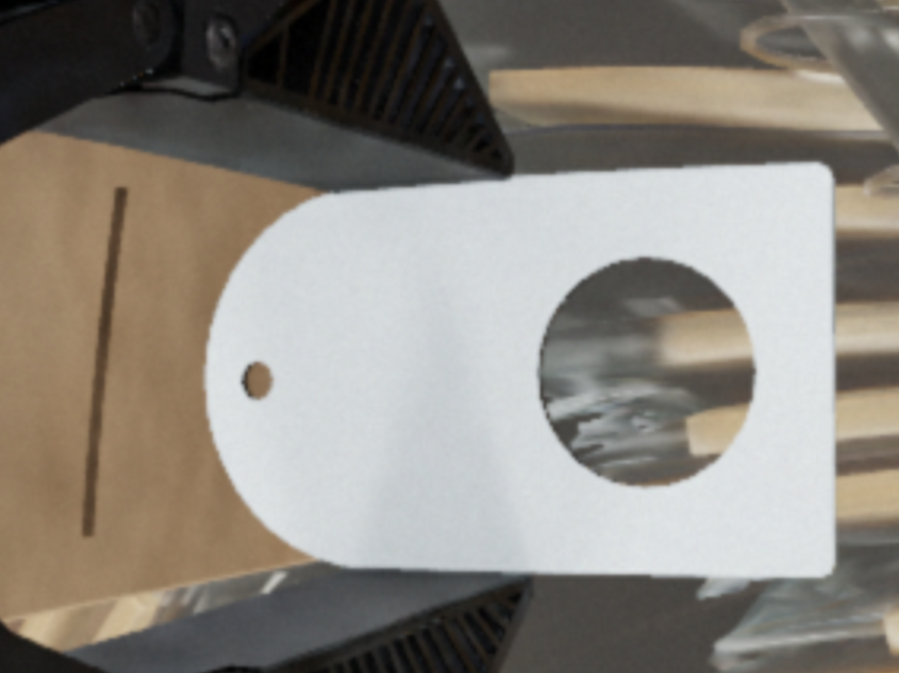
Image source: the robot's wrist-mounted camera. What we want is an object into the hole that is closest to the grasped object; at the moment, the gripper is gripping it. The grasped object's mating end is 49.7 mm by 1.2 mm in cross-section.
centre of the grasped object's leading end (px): [207, 382]
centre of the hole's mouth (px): [101, 363]
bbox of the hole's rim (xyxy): [81, 186, 128, 538]
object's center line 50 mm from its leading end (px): [535, 374]
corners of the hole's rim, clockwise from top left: [116, 186], [128, 188], [93, 536], [81, 538]
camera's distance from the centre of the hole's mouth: 23.6 cm
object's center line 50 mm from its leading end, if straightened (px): [512, 439]
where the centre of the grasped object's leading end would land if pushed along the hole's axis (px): [99, 361]
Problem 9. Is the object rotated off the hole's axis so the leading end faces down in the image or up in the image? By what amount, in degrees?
down, 10°
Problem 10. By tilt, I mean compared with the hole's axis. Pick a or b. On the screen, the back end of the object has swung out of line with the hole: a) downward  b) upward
b
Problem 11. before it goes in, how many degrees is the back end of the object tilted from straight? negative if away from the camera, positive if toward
-5°
